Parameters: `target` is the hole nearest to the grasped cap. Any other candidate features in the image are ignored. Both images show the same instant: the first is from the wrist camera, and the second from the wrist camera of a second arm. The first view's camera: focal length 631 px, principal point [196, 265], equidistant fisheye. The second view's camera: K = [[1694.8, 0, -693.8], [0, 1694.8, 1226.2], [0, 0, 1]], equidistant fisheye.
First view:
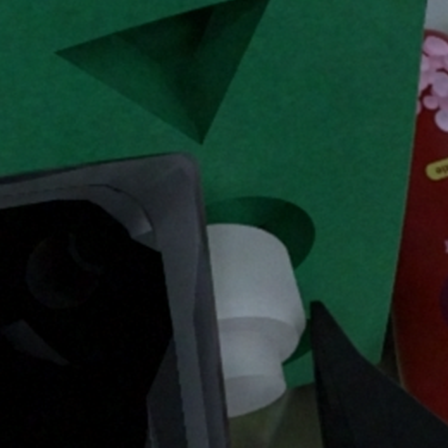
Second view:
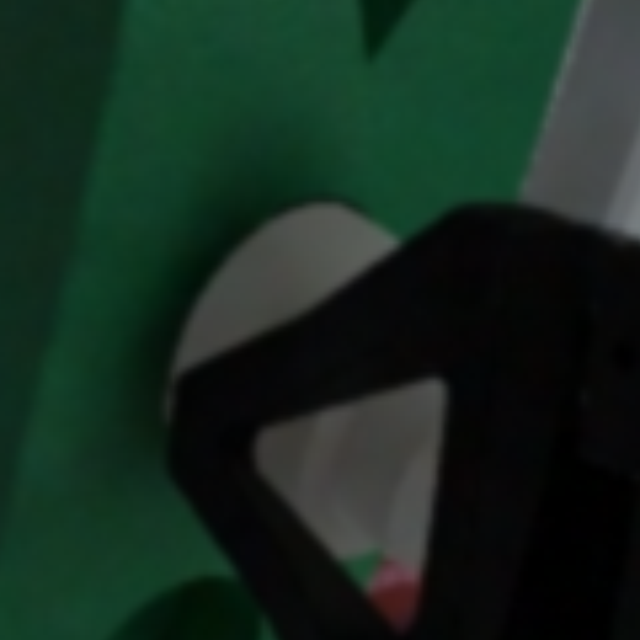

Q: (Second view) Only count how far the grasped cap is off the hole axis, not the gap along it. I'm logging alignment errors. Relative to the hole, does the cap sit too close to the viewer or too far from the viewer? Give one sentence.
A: It sits too close to the viewer.
